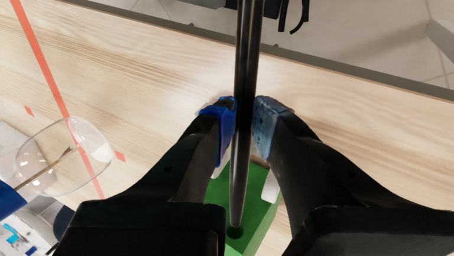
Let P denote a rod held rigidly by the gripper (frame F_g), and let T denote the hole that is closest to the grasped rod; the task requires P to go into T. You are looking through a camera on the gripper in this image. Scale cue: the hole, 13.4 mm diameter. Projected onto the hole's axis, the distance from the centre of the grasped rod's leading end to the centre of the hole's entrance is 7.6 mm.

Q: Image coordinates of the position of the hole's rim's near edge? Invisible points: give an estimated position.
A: (233, 239)
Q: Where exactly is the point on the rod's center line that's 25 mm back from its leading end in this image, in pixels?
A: (237, 197)
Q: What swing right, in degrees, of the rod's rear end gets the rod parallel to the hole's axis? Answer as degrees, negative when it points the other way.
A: 1
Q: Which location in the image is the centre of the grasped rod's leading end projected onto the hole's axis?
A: (235, 224)
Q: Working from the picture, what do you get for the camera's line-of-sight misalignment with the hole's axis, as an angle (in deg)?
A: 28°
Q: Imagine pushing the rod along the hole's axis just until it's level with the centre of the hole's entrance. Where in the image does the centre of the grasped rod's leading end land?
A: (234, 230)
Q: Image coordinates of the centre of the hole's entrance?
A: (234, 229)
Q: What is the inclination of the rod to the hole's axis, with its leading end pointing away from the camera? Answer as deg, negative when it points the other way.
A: -12
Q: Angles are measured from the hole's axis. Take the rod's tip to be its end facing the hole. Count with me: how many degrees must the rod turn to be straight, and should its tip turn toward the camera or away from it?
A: 12 degrees, away from the camera.
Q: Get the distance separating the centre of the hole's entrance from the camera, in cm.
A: 17.5 cm
